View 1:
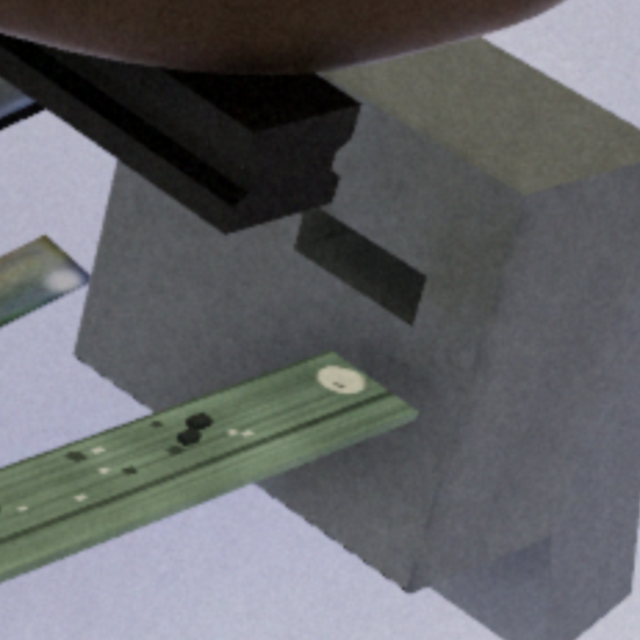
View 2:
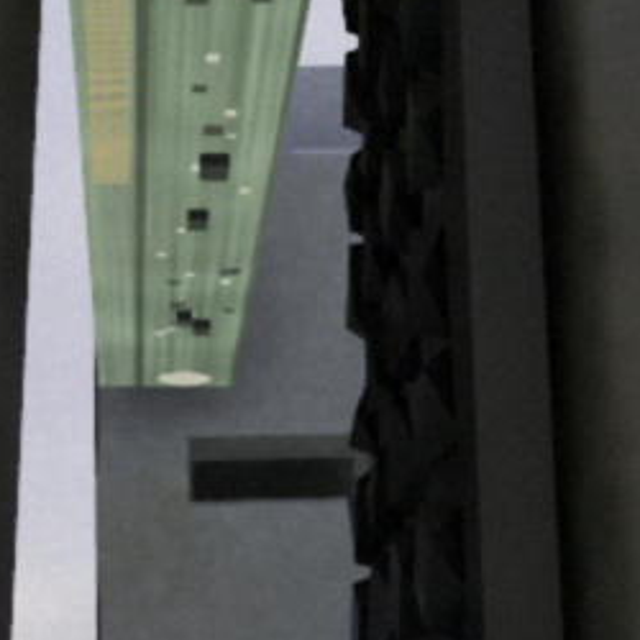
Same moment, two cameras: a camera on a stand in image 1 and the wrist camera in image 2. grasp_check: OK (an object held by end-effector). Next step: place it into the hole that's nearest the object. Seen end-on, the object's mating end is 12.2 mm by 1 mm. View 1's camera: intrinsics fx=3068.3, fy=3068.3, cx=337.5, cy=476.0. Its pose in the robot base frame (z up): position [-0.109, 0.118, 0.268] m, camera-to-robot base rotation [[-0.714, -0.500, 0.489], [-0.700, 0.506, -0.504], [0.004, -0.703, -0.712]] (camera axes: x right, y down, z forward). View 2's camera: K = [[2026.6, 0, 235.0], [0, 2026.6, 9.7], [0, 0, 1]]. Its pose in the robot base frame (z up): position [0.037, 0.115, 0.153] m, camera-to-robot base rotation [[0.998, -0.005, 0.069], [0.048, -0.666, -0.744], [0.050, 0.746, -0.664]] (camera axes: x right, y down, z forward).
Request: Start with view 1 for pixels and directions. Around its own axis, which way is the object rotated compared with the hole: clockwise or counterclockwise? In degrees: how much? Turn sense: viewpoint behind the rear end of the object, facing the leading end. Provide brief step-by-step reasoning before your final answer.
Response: Across its leading end, its midline runs from (328, 353) to (416, 415)
Matched to the hole, that would run from (328, 355) to (417, 413)
So it's rolled about 2° clockwise
Final answer: Clockwise, 2°
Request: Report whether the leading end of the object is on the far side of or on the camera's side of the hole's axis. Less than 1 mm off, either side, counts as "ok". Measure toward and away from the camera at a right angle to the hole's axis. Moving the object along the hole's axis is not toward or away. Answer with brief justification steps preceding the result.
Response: Leading end at (372, 384), hole at (359, 262)
Gap along the axis ≈ 7.3 mm
Pushed straight in, it lands at (418, 368)
Its miss has a component of 25.1 px towards the camera
Scale that way ≈ 7.21 px/mm
Offset = 25.1 / 7.21 = 3.5 mm
Final answer: Camera's side
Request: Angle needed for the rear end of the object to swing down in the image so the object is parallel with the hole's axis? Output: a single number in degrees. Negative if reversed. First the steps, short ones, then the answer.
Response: Leading end at (372, 384)
30 mm back along its center line: (165, 462)
If it were straight, that would be at (163, 454)
The difference has a component of 7.5 px down in the image
At about 10.73 px/mm, that's 7.5 / 10.73 = 0.7 mm
Its rear end leans asin(0.7 / 30) = 1° that way, so its leading end points up in the image
Final answer: -1
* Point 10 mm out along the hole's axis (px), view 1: (294, 281)
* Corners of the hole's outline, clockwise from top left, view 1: (306, 199), (427, 276), (412, 326), (293, 249)
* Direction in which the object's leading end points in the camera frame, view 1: [0.65, -0.26, 0.71]
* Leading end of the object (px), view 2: (166, 381)
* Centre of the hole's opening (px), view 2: (280, 467)
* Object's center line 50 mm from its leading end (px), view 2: (176, 215)
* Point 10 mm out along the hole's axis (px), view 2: (289, 447)
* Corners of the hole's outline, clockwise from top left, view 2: (187, 437), (369, 432), (373, 496), (189, 501)
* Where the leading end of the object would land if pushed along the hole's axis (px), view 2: (163, 397)
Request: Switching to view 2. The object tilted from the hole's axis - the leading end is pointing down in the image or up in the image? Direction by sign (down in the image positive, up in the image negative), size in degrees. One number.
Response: 1
